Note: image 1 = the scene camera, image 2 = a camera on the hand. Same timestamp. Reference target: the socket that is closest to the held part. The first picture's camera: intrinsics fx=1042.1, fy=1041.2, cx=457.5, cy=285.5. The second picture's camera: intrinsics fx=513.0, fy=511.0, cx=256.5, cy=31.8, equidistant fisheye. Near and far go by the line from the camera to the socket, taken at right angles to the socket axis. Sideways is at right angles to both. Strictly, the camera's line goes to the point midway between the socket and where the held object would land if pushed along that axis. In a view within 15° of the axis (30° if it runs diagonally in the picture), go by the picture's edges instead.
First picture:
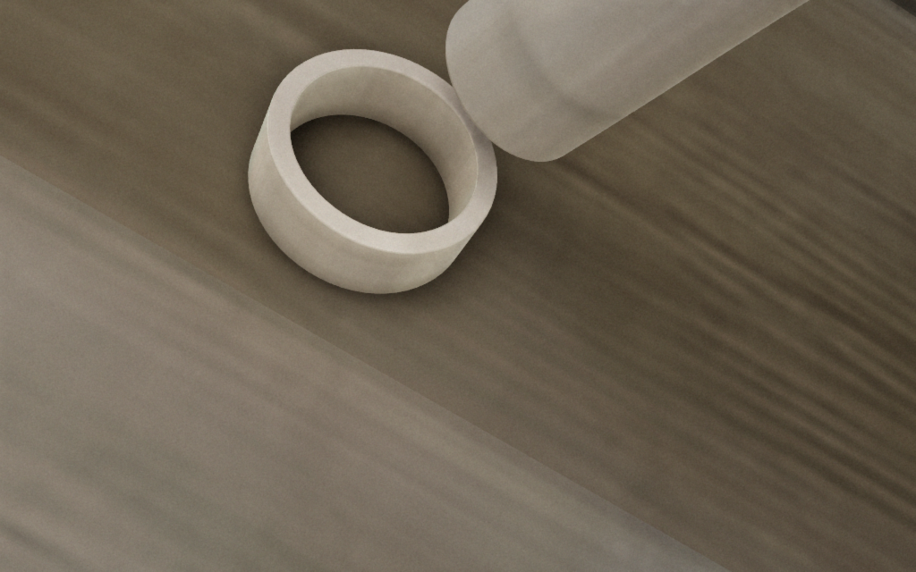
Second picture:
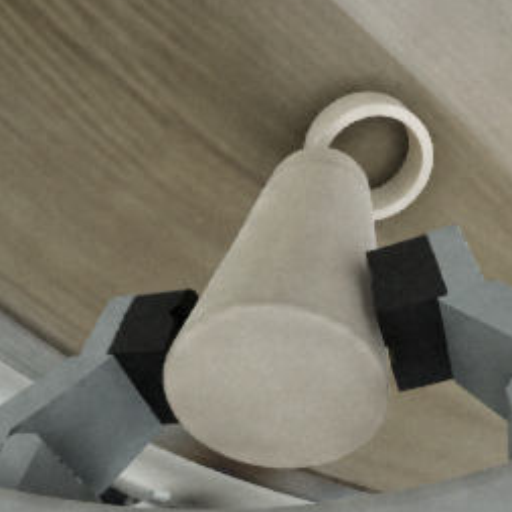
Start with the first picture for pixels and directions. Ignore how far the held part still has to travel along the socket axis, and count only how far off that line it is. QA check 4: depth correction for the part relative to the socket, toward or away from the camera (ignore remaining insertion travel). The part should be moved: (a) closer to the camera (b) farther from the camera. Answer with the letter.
a

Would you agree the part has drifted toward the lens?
No

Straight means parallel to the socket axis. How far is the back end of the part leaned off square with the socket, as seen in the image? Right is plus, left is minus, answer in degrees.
16°

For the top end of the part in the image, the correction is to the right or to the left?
left
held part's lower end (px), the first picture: [514, 81]
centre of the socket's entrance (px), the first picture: [386, 146]
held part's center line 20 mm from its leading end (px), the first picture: [598, 19]
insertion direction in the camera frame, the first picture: [-0.37, 0.46, 0.81]
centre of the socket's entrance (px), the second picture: [373, 165]
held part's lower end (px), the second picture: [318, 196]
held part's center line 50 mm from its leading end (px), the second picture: [303, 271]
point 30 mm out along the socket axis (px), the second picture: [402, 210]
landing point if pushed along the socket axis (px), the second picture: [311, 177]
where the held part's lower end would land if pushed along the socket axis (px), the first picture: [483, 127]

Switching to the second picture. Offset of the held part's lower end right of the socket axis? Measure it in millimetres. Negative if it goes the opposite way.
-19

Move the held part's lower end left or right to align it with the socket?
right
